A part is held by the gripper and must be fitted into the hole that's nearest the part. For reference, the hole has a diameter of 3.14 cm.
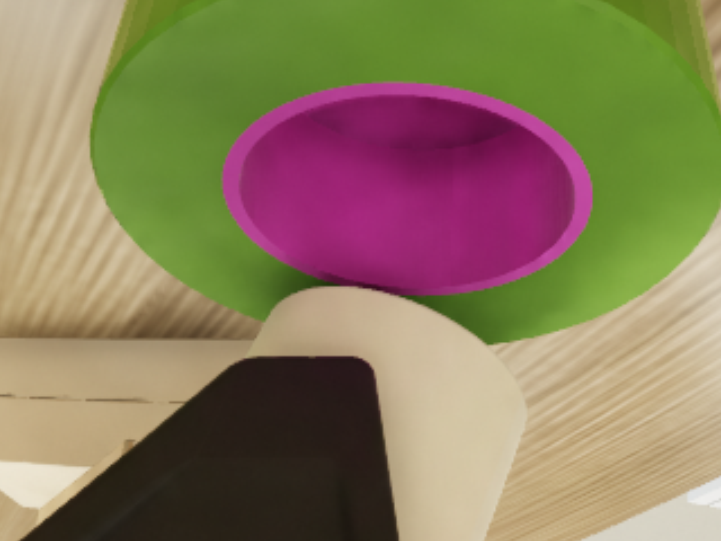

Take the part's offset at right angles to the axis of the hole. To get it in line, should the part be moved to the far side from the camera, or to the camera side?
To the camera side, 21.4 mm.
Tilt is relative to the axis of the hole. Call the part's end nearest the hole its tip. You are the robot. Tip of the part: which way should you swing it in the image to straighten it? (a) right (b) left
b
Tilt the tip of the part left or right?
Left
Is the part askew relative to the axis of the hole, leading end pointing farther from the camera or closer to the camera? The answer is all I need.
Farther
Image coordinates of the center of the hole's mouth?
(407, 203)
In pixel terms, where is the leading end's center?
(394, 377)
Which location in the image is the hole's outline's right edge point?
(574, 211)
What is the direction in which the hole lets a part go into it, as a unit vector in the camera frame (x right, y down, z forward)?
[0.10, -0.78, 0.62]
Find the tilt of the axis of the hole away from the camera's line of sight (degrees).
55.1
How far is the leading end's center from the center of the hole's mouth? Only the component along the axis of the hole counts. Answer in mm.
7.5 mm
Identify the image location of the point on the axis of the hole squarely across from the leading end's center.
(403, 273)
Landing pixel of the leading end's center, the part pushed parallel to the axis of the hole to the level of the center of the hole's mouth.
(398, 315)
